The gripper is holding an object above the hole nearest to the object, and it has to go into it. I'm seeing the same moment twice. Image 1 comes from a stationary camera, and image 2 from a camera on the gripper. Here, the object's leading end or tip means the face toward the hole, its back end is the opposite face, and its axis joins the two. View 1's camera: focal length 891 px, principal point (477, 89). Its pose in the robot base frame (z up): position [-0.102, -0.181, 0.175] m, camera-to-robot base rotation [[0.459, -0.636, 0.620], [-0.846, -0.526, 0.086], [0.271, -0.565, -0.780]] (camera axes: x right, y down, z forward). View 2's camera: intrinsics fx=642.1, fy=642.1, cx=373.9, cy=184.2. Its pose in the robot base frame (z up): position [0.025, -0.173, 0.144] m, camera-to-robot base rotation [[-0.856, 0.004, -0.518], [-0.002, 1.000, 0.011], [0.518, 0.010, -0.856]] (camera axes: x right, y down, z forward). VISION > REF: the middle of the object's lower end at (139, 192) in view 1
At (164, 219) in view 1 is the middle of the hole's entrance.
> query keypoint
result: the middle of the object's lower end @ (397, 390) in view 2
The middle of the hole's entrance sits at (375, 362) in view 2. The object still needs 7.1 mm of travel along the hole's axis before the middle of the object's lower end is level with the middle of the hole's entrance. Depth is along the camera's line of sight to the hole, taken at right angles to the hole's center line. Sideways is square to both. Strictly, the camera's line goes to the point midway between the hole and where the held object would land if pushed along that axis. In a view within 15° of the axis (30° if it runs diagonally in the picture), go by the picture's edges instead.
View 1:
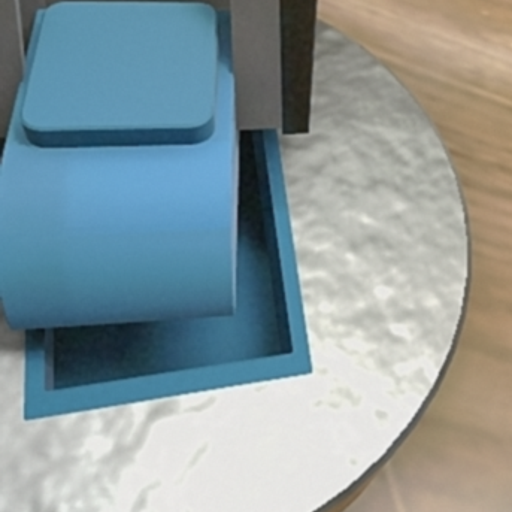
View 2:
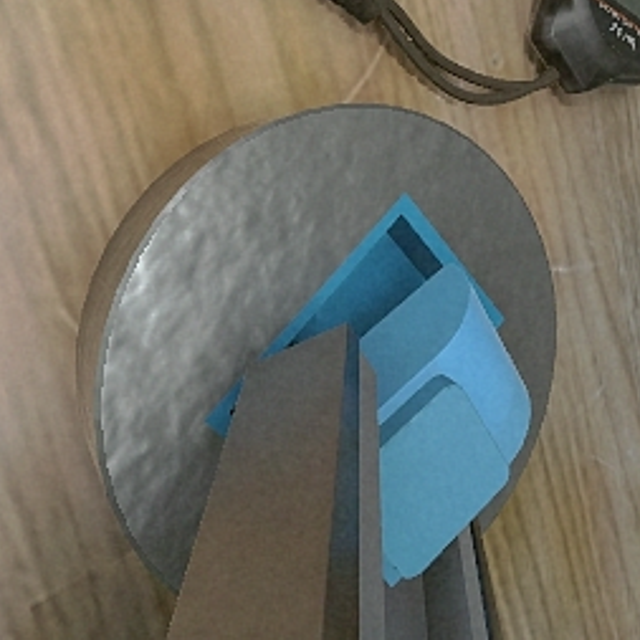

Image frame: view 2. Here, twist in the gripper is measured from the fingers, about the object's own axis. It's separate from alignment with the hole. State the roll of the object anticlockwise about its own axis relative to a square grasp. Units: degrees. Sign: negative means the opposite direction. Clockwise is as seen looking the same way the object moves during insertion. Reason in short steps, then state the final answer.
Across its leading end, its midline runs from (306, 474) to (479, 315)
Square in the fingers, that would run from (307, 475) to (478, 314)
So it's rolled about 1° clockwise
Answer: -1

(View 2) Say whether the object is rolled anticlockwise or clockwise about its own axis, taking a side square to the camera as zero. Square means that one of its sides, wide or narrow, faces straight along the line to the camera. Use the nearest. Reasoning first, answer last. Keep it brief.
Across its leading end, its midline runs from (306, 474) to (479, 315)
Square to the camera, that would run from (321, 487) to (467, 300)
So it's rolled about 12° clockwise
Answer: clockwise

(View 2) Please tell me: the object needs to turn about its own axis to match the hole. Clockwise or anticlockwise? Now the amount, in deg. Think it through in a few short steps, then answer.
Across its leading end, its midline runs from (306, 474) to (479, 315)
Matched to the hole, that would run from (314, 482) to (473, 306)
So it's rolled about 7° clockwise
Answer: 7° anticlockwise

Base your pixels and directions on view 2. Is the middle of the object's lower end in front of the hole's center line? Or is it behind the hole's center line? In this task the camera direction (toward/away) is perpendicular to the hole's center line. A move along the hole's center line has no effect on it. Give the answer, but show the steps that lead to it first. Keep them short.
View 2: leading end at (397, 390), hole at (375, 362)
View 1: leading end at (139, 192), hole at (164, 219)
Let g be the gap along the axis, d the offset away from view 2's camera, and s the offset downward in view 2
s ≈ 3.0 mm
In view 2 it looks 6.4 mm out along the axis: 0.57 g + 0.82 d - 0.02 s = 6.4
In view 1 it looks 4.7 mm out along the axis: 0.45 g - 0.3 d + 0.84 s = 4.7
Solving: g = 6.9 mm, d = 3.1 mm
Answer: behind
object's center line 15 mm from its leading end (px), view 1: (127, 135)
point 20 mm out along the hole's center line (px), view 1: (163, 161)
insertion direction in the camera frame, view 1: [-0.27, 0.56, 0.78]
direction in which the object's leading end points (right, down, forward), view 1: [-0.16, 0.66, 0.73]
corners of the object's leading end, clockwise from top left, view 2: (263, 421), (449, 260), (506, 365), (344, 521)
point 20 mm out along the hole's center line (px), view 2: (430, 389)
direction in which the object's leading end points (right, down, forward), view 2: [-0.48, -0.16, 0.86]
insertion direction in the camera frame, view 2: [-0.52, -0.01, 0.86]
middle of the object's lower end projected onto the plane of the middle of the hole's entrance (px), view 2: (379, 381)
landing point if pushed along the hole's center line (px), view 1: (140, 211)
